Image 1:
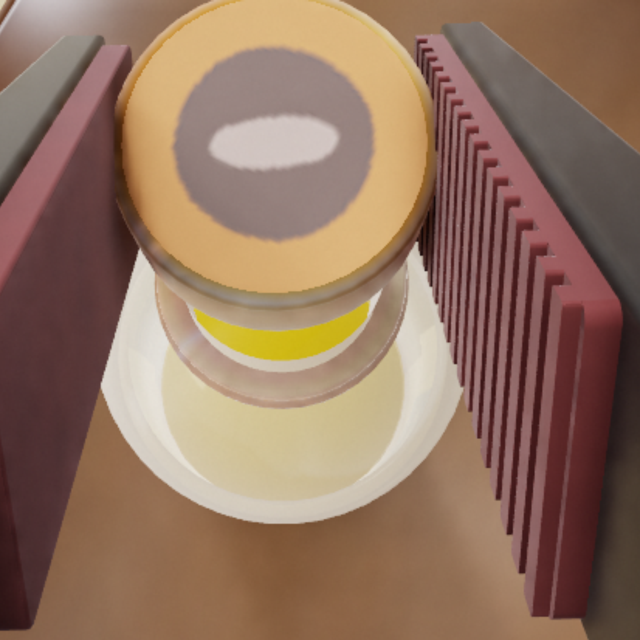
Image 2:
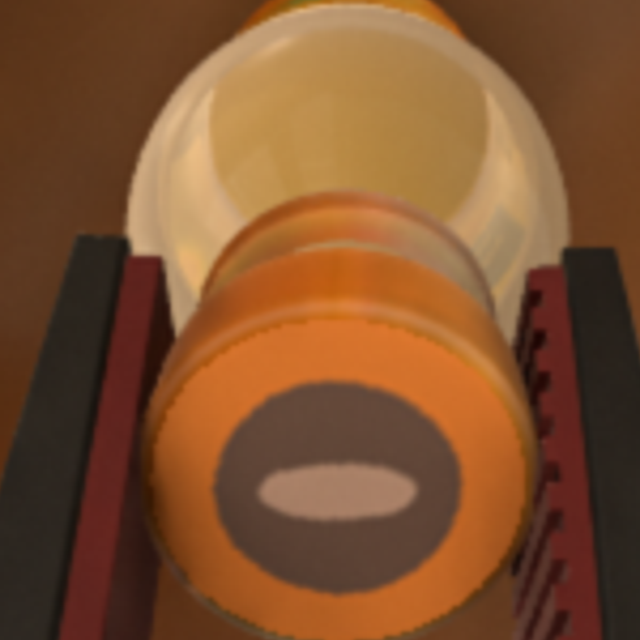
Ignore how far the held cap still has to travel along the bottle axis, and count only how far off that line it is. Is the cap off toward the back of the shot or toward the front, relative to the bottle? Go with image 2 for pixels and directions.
Toward the front
